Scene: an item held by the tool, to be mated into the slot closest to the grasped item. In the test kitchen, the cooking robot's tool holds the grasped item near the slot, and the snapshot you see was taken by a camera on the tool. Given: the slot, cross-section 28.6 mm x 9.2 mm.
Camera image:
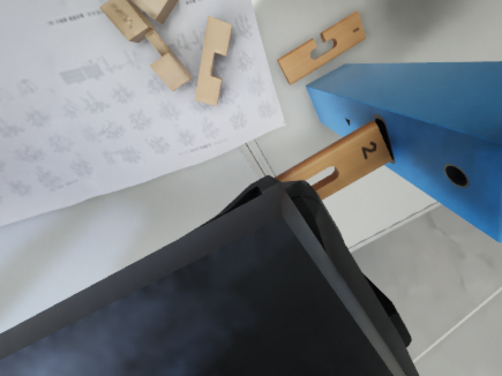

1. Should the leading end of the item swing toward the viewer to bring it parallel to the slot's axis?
no
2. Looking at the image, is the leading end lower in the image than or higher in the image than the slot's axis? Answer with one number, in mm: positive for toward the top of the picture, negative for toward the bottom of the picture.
0.3
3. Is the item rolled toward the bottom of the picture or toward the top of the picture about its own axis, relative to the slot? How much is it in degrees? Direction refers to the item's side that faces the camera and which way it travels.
up, 8.0 deg
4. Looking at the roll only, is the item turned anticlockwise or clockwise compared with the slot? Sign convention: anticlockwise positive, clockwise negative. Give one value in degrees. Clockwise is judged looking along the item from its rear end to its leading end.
8.0
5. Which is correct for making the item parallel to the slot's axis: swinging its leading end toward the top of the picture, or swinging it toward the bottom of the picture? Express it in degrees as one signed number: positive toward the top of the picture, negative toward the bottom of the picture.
-1.2
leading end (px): (381, 141)
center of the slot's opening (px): (384, 139)
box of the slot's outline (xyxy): [375, 118, 393, 159]
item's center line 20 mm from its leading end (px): (351, 158)
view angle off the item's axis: 71.7 deg
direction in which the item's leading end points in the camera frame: [0.86, -0.51, -0.07]
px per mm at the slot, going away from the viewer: 0.7
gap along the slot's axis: 2.2 mm
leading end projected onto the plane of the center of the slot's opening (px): (384, 139)
